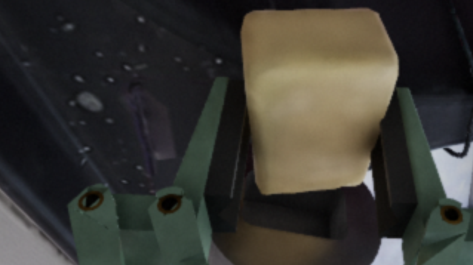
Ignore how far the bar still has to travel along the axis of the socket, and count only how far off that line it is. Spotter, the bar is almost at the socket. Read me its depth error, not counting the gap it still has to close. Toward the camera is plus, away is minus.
-9 mm
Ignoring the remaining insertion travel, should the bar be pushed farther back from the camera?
No.
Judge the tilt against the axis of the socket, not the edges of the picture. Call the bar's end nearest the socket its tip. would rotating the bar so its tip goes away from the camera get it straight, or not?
no
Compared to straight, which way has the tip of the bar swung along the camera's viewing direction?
Away from the camera
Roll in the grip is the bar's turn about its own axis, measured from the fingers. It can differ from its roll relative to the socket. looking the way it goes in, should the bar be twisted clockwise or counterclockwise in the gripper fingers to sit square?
clockwise
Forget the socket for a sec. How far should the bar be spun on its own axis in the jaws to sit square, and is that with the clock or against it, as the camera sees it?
10 degrees with the clock
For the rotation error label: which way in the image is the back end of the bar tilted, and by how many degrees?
Left, 9°
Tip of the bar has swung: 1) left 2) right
2
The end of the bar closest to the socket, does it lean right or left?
It leans right.
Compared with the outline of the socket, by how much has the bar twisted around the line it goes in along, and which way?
Anticlockwise, 11°.
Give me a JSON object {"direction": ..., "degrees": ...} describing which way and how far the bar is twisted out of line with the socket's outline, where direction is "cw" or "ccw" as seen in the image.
{"direction": "ccw", "degrees": 11}
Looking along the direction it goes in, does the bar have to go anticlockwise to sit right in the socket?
No
